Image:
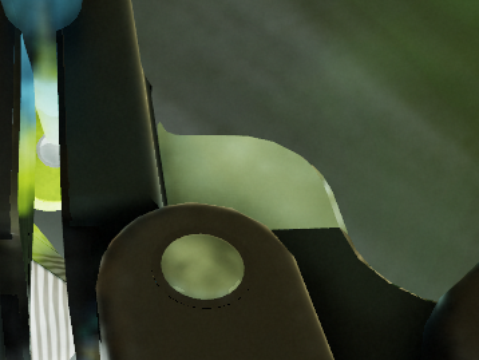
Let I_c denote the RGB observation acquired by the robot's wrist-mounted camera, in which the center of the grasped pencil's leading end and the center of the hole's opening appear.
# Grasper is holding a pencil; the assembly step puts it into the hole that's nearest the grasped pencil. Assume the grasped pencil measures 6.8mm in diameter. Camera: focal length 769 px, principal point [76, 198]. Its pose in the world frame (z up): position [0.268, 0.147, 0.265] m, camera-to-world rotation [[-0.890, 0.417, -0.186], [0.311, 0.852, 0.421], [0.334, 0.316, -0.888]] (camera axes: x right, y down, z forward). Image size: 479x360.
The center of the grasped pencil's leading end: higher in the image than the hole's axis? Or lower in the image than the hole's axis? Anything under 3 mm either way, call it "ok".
ok

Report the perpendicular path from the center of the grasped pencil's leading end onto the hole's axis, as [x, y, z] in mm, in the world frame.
[-2.9, -0.4, -0.3]

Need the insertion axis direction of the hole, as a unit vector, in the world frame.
[0.00, 0.50, -0.86]

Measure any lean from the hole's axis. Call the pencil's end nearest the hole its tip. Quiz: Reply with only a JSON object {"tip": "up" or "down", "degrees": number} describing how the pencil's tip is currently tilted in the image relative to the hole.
{"tip": "up", "degrees": 9}

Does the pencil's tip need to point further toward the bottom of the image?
Yes

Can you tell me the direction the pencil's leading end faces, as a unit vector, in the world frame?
[-0.17, 0.41, -0.89]

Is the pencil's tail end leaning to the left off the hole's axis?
yes

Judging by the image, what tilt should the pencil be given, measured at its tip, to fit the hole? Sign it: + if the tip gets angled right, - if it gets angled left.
-7°
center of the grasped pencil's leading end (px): [57, 132]
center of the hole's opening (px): [55, 149]
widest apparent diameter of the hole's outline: 31 px
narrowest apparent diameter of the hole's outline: 30 px
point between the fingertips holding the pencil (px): [46, 27]
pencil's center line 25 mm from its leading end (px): [56, 124]
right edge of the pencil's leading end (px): [69, 133]
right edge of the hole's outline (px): [70, 149]
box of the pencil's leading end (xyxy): [44, 120, 69, 145]
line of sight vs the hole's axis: 14°
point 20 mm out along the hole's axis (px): [62, 134]
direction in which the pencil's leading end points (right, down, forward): [-0.02, -0.01, 1.00]
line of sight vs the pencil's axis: 5°
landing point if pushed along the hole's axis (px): [47, 154]
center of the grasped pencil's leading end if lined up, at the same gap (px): [66, 127]
